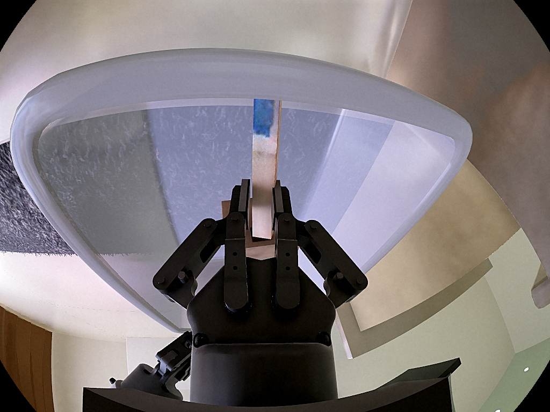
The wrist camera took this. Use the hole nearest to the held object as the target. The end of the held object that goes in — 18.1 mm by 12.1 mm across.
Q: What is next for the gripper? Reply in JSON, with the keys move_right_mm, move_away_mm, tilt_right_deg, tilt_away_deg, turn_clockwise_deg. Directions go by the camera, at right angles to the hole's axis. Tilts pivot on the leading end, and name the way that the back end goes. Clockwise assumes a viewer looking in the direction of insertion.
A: {"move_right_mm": 0.1, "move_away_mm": 2.9, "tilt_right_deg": 1, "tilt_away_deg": -15, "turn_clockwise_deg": -21}

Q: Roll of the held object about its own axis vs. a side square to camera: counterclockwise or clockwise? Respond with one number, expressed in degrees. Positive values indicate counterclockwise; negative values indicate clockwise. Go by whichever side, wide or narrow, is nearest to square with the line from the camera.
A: -9

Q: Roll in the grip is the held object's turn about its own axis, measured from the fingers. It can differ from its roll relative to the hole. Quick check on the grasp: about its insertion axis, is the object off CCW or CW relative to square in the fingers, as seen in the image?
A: CW

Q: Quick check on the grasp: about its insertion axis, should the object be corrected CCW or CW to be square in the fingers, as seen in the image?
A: CCW

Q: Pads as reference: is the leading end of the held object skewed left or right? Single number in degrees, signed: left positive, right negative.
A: 0
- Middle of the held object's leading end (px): (262, 233)
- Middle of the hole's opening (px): (263, 233)
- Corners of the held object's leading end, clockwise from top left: (254, 228), (273, 231), (271, 239), (252, 236)
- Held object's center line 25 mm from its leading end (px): (263, 212)
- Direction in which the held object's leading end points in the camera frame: [-0.06, 0.83, 0.56]
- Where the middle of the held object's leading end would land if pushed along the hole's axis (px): (262, 235)
